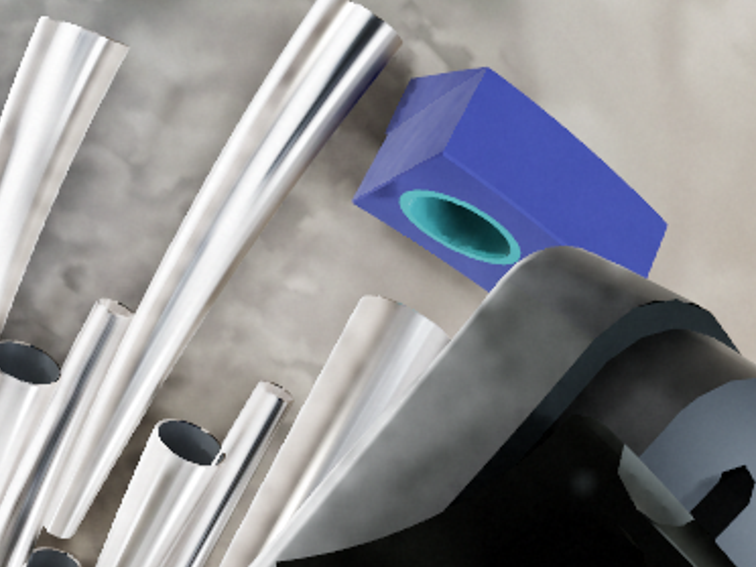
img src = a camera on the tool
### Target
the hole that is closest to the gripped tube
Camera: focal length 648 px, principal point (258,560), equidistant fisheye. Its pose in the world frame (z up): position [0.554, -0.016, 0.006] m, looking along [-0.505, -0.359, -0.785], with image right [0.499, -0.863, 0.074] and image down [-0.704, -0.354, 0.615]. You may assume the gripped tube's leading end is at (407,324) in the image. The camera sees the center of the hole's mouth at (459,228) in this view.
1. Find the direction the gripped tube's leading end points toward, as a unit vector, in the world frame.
[0.92, -0.07, -0.39]
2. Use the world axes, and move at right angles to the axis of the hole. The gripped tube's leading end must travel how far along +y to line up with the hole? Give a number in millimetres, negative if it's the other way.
-0.7
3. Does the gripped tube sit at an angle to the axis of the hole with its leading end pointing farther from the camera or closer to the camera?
farther
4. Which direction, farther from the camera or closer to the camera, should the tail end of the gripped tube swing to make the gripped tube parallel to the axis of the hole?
farther
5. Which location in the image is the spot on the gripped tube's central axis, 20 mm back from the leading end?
(358,410)
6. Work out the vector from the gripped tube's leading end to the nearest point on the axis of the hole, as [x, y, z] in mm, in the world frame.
[-0.1, -0.7, -0.2]
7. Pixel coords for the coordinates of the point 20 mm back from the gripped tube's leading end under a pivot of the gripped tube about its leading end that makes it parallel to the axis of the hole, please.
(362,413)
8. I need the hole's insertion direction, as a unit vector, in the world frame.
[0.94, 0.00, -0.34]
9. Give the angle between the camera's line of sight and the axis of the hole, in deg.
68
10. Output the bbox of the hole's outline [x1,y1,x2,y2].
[409, 196, 510, 258]
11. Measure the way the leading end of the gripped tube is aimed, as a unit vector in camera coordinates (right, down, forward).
[0.49, -0.86, -0.13]
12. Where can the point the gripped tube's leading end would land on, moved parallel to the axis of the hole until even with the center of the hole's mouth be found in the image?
(457,226)
